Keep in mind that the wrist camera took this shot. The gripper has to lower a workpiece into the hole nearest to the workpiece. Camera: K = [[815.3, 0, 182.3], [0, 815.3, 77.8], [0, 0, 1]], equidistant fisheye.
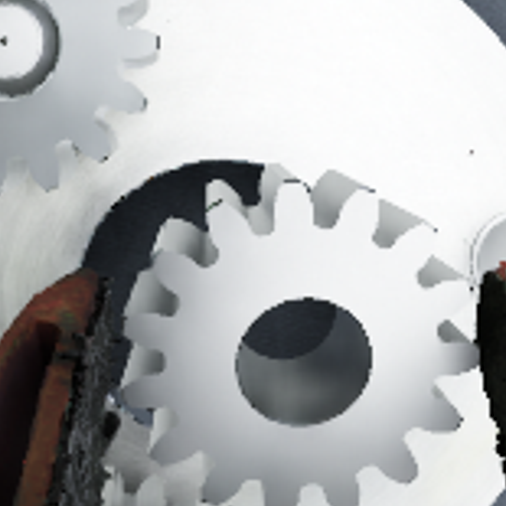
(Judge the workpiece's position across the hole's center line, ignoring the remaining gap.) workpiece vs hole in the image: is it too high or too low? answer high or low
high
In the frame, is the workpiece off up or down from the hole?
up
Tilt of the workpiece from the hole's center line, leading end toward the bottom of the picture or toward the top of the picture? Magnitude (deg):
up, 0.9°
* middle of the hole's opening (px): (222, 307)
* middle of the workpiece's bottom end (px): (284, 309)
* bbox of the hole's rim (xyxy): [75, 161, 366, 442]
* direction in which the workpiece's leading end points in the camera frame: [0.03, 0.03, 1.00]
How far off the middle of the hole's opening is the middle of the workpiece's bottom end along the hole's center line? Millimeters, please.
Unclear from nearly end-on: probably 13 to 28 mm. A side view would settle it.
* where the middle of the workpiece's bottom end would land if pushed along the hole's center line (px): (262, 277)
